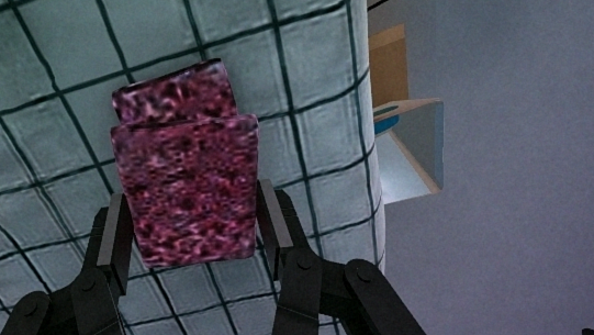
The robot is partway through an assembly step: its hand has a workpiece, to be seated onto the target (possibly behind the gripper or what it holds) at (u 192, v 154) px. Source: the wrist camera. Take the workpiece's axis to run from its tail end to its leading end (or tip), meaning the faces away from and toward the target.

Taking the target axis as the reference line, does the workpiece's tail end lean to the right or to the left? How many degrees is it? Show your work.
Leading end at (192, 197)
10 mm back along its center line: (193, 214)
If it were straight, that would be at (193, 212)
The difference has a component of 0.5 px to the right
At about 2.19 px/mm, that's 0.5 / 2.19 = 0.2 mm
Its tail end leans asin(0.2 / 10) = 1° that way, so its leading end points to the left
Answer: right, 1°
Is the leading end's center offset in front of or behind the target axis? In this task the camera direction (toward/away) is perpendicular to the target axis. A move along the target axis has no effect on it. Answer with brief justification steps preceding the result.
Leading end at (192, 197), target at (192, 154)
Gap along the axis ≈ 27.6 mm
Pushed straight on, it lands at (191, 164)
Its miss has a component of 9.5 px away from the viewer
Scale that way ≈ 1.51 px/mm
Offset = 9.5 / 1.51 = 6.3 mm
Answer: behind
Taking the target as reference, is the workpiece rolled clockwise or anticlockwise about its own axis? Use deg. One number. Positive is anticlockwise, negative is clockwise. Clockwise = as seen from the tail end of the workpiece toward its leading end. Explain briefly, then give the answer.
Across its leading end, its midline runs from (129, 203) to (256, 191)
Matched to the target, that would run from (133, 212) to (254, 181)
So it's rolled about 12° clockwise
Answer: -12
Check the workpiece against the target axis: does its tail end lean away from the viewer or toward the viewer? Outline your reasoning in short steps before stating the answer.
Leading end at (192, 197)
10 mm back along its center line: (193, 214)
If it were straight, that would be at (193, 212)
The difference has a component of 2.2 px away from the viewer
At about 1.7 px/mm, that's 2.2 / 1.7 = 1.3 mm
Its tail end leans asin(1.3 / 10) = 7° that way, so its leading end points toward the viewer
Answer: away
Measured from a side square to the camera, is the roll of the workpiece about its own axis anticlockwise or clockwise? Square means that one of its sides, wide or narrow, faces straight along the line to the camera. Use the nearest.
anticlockwise
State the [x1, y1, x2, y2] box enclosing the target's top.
[106, 58, 265, 230]
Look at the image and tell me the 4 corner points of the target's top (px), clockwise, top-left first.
(106, 94), (223, 58), (265, 205), (168, 230)
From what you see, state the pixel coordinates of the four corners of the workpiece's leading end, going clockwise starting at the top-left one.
(108, 124), (257, 109), (254, 250), (145, 261)
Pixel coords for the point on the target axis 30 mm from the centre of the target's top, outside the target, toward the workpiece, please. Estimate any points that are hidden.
(193, 190)
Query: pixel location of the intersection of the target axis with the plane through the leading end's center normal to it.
(193, 186)
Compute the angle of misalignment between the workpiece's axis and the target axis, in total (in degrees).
8°
